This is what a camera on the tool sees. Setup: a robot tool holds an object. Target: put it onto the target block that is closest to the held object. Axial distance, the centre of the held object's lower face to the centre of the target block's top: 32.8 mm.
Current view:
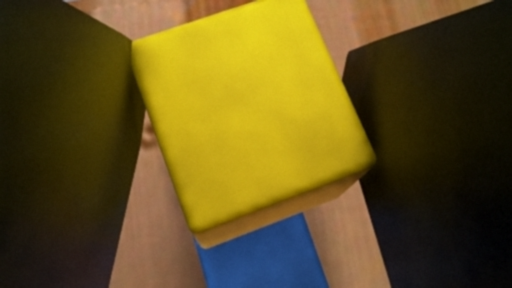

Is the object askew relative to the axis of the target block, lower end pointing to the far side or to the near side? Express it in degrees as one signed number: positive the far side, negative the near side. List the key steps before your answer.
If it were straight, the object would be seen about 20° from end-on
It's seen about 15° from end-on
Its tail end leans 20 - 15 = 5° to the near side, so its lower end points to the far side
=> +5
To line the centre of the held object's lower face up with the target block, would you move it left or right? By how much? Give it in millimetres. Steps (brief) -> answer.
Lower end at x=244, y=150, target block at x=239, y=193
Gap along the axis ≈ 32.8 mm
Pushed straight on, it lands at x=240, y=192
Its miss has a component of 0.3 px right
Scale that way ≈ 3.74 px/mm
Offset = 0.3 / 3.74 = 0.1 mm
=> Left, 0.1 mm
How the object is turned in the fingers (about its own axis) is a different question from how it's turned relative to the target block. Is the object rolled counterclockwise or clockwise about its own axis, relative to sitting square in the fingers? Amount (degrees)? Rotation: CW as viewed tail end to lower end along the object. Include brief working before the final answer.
Across its lower end, its midline runs from x=174, y=176 to x=311, y=126
Square in the fingers, that would run from x=170, y=151 to x=317, y=150
So it's rolled about 21° counterclockwise
=> Counterclockwise, 21°
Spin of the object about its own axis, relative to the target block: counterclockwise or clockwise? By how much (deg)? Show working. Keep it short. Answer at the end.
Across its lower end, its midline runs from x=174, y=176 to x=311, y=126
Matched to the target block, that would run from x=173, y=171 to x=313, y=130
So it's rolled about 4° counterclockwise
=> Counterclockwise, 4°
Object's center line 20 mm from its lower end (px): x=247, y=122
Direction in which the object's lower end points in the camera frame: [-0.04, 0.26, 0.96]
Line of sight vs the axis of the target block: 16°
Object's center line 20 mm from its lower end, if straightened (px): x=248, y=112
